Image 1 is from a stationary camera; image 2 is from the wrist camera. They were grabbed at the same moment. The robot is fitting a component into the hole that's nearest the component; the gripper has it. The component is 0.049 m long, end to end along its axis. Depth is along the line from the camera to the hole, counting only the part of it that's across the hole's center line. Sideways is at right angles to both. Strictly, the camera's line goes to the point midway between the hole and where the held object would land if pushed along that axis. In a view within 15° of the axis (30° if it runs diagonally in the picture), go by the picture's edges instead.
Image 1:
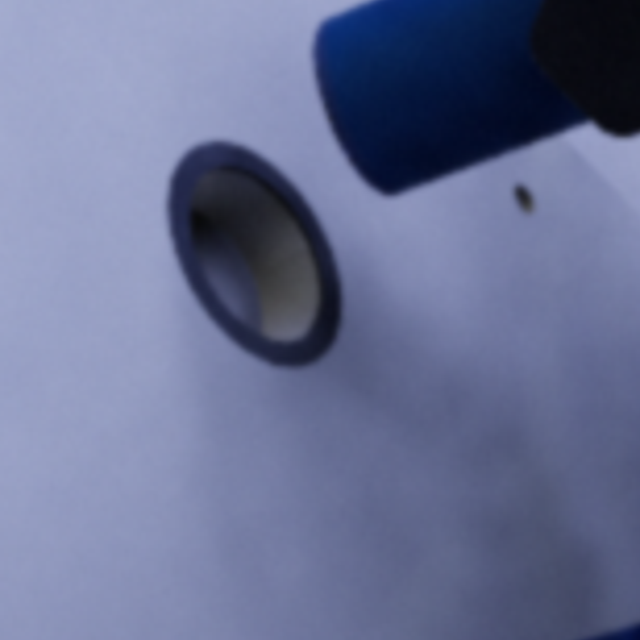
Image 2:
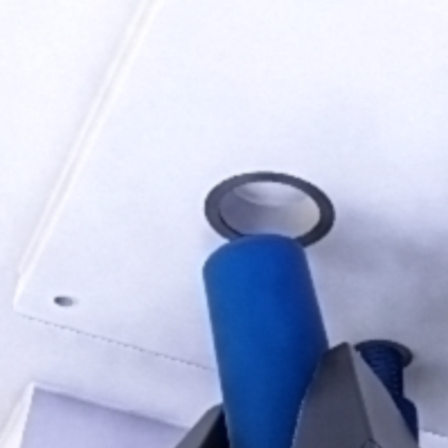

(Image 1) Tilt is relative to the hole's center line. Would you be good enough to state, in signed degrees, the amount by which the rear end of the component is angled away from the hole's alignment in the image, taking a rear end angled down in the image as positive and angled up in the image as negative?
+8°

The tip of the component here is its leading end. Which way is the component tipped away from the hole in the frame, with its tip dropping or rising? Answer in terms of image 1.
rising

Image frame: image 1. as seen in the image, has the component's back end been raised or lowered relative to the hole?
it's been lowered.

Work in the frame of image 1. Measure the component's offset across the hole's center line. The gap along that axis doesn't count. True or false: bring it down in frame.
True

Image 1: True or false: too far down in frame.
False

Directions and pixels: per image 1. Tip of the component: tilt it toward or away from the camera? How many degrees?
Away, 12°

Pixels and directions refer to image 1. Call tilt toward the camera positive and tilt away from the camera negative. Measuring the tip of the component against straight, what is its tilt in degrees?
+12°

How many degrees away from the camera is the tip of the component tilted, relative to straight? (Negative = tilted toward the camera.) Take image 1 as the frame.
-12°
